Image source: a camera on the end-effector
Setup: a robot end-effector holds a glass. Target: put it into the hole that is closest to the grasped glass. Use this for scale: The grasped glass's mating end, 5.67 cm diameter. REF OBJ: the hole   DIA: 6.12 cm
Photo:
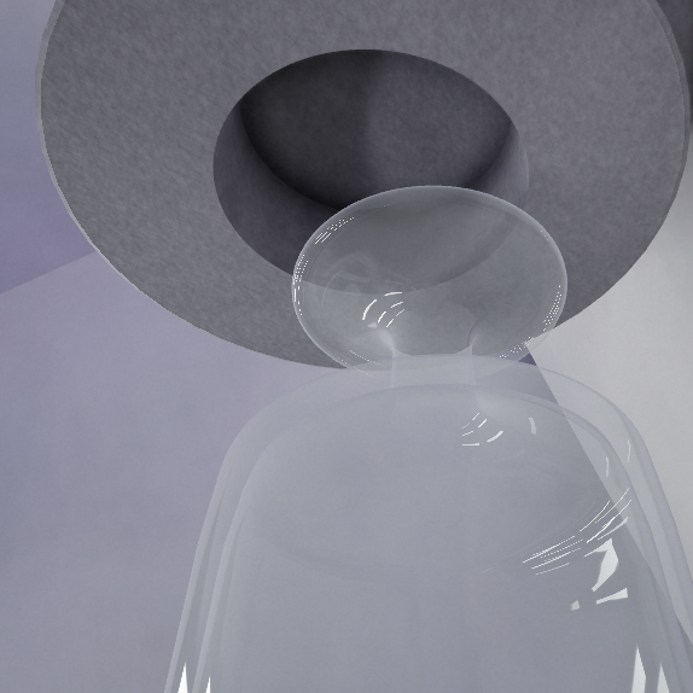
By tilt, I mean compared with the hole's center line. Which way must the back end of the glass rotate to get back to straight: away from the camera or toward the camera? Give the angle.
Away from the camera, 2.3°

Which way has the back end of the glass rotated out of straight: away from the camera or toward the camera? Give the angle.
Toward the camera, 2.3°

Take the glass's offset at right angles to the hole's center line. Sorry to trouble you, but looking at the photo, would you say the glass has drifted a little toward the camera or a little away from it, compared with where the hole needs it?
away

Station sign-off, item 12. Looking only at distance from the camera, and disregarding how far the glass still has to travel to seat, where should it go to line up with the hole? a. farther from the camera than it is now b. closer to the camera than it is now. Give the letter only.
b

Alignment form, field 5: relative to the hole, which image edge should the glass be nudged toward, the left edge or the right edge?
Left edge

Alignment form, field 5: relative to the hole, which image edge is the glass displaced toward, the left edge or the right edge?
Right edge
